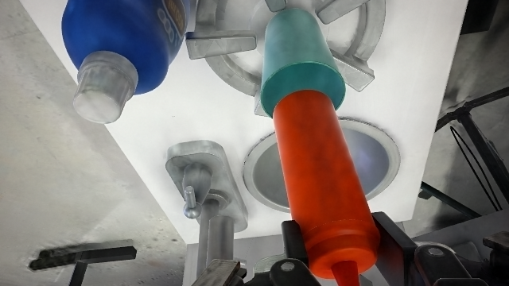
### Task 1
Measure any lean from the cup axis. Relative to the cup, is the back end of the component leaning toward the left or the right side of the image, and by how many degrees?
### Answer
Toward the right side, 4 degrees
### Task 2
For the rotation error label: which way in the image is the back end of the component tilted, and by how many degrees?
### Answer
Right, 4°
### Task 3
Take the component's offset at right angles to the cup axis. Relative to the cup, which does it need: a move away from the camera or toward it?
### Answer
toward
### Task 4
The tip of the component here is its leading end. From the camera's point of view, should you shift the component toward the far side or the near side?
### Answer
The near side
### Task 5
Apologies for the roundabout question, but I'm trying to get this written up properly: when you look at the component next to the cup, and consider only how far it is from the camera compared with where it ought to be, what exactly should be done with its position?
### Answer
Move it closer to the camera
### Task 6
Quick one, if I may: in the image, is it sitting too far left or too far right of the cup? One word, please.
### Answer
left
